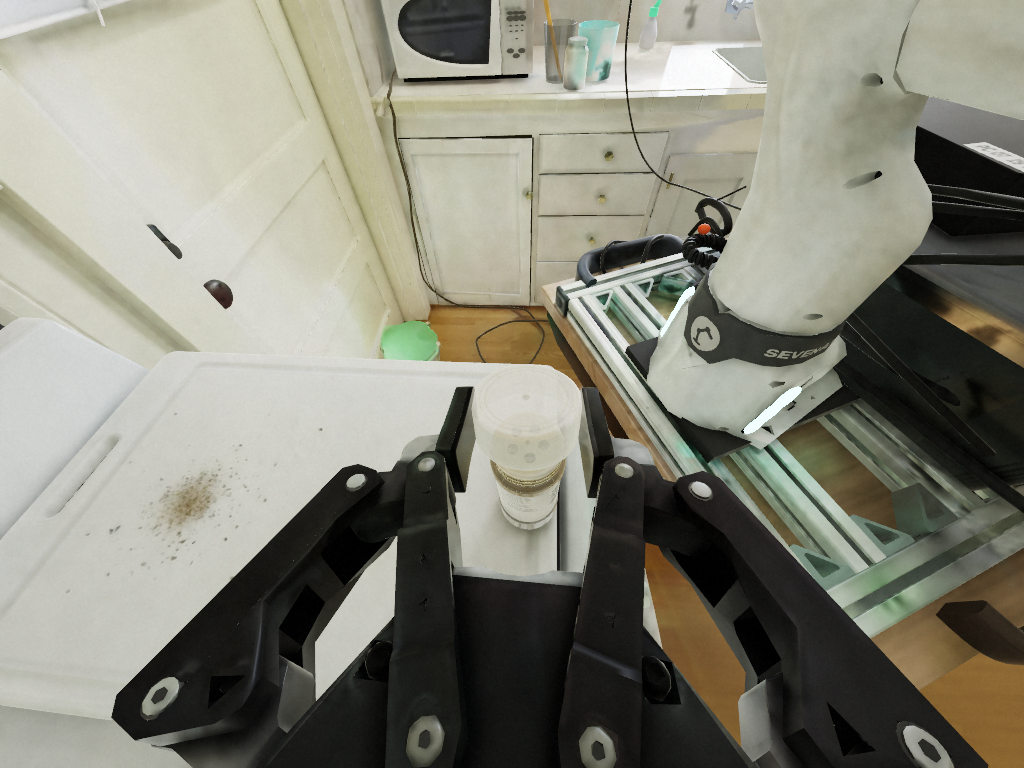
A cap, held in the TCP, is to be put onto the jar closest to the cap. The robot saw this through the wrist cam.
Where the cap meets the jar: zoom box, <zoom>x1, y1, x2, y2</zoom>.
<zoom>410, 330, 660, 580</zoom>
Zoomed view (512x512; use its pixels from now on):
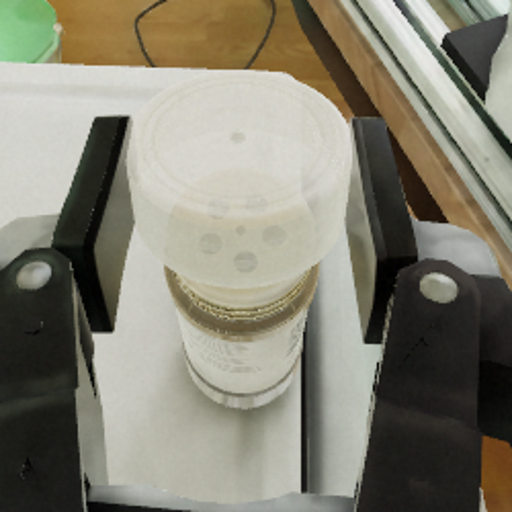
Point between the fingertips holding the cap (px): (239, 145)

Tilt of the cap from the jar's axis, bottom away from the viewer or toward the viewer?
Toward
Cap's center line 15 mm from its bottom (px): (238, 147)
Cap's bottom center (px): (238, 200)
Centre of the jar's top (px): (240, 229)
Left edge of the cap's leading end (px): (134, 200)

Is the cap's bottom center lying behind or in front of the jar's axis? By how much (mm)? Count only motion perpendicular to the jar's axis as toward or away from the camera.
In front, 12.0 mm
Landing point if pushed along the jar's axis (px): (239, 273)
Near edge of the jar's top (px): (241, 303)
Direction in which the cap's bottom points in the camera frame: [0.04, 0.76, 0.64]
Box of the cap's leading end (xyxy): [133, 130, 345, 288]
